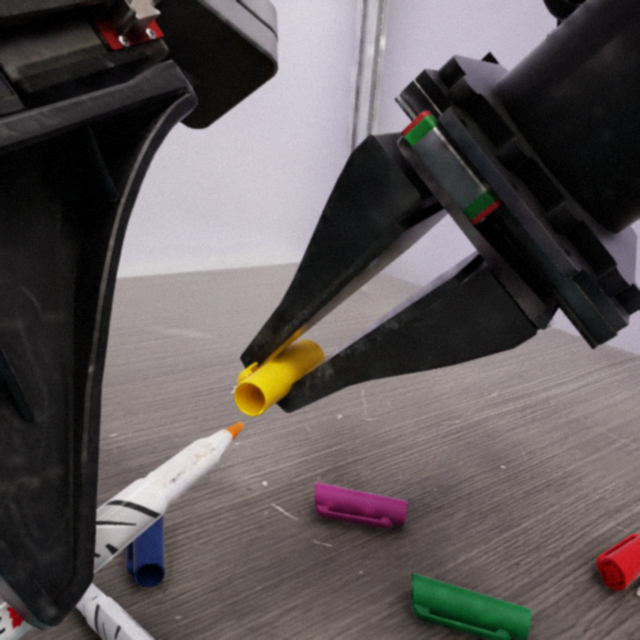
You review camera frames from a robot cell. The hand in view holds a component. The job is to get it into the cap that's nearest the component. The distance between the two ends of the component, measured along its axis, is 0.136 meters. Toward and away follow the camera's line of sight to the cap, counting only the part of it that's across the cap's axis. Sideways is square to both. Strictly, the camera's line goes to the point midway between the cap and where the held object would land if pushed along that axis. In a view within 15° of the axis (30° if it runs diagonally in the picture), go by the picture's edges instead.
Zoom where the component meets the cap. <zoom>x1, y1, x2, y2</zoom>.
<zoom>180, 350, 350, 520</zoom>
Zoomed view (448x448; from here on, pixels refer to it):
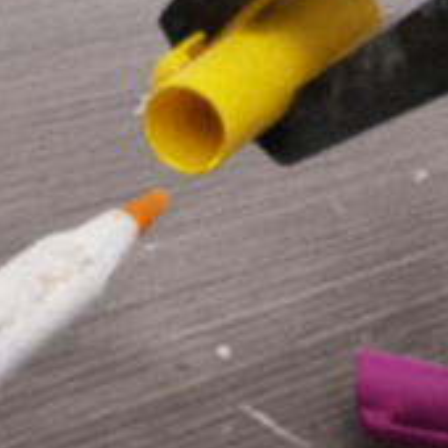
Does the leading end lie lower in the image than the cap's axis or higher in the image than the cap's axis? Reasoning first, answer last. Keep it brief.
Leading end at (163, 195), cap at (184, 129)
Gap along the axis ≈ 8.5 mm
Pushed straight in, it lands at (202, 164)
Its miss has a component of 38.2 px toward the bottom of the picture
Scale that way ≈ 9.29 px/mm
Offset = 38.2 / 9.29 = 4.1 mm
Answer: lower
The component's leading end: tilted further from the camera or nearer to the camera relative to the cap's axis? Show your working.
Leading end at (163, 195)
20 mm back along its center line: (41, 292)
If it were straight, that would be at (58, 280)
The difference has a component of 22.9 px further from the camera
At about 8.14 px/mm, that's 22.9 / 8.14 = 2.8 mm
Its rear end leans asin(2.8 / 20) = 8° that way, so its leading end points nearer to the camera
Answer: nearer
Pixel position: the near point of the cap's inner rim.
(211, 107)
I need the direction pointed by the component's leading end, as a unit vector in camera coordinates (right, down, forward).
[0.48, -0.33, 0.81]
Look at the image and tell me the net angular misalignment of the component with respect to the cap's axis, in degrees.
8 degrees
